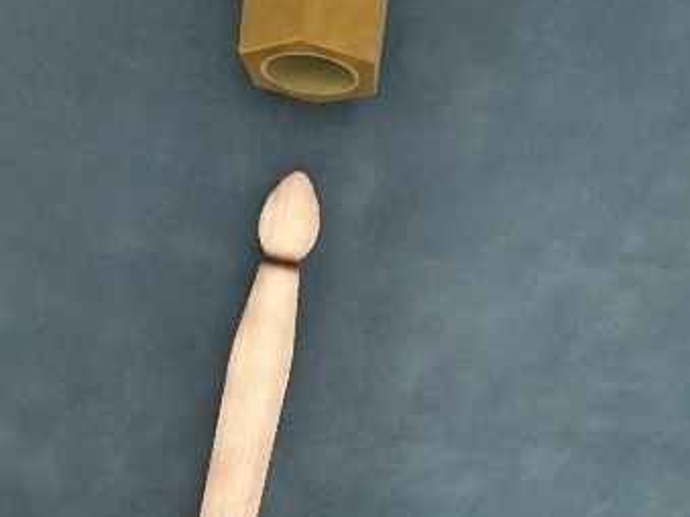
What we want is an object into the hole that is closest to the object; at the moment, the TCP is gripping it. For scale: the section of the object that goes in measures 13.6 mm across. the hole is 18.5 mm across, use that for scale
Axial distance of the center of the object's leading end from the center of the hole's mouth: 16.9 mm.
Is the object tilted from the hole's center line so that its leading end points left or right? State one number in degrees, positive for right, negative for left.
5

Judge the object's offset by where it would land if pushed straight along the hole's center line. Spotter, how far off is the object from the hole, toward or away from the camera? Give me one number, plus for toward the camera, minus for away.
-7.6 mm

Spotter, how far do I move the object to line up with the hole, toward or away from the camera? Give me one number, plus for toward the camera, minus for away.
+7.6 mm

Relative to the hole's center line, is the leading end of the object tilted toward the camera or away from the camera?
Toward

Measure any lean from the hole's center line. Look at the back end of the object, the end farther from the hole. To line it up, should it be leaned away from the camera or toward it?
Toward it

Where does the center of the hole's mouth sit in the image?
(310, 75)

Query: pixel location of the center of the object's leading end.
(300, 171)

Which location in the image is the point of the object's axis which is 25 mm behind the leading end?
(277, 284)

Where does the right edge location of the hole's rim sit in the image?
(354, 81)

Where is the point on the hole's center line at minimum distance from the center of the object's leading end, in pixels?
(299, 161)

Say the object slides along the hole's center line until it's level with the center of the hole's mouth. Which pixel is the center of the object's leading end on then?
(309, 89)

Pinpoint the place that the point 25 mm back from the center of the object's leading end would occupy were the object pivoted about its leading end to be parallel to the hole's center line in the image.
(286, 286)

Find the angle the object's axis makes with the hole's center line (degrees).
11
